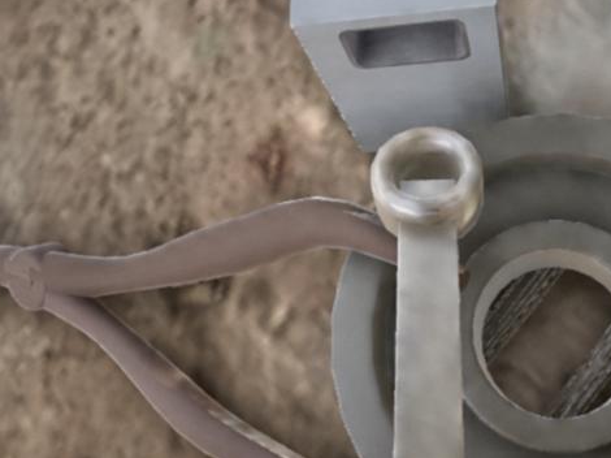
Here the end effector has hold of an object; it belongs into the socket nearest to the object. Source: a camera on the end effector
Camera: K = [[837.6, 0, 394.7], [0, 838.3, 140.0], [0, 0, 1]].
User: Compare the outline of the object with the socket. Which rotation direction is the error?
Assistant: Clockwise
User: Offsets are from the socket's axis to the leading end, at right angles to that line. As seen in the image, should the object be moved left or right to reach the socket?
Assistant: Left
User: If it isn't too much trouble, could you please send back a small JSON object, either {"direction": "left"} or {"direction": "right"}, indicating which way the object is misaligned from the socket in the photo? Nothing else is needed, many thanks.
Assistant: {"direction": "right"}
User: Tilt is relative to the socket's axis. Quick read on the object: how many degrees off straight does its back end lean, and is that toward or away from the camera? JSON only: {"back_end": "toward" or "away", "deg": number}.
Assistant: {"back_end": "toward", "deg": 17}
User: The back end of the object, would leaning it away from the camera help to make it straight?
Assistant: Yes
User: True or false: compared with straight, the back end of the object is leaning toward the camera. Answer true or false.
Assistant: true
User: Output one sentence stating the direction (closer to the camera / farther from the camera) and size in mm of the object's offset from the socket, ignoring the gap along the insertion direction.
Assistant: The object is 8.9 mm farther from the camera.
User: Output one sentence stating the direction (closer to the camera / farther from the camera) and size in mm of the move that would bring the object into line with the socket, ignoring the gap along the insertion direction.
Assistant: Move it 8.9 mm closer to the camera.
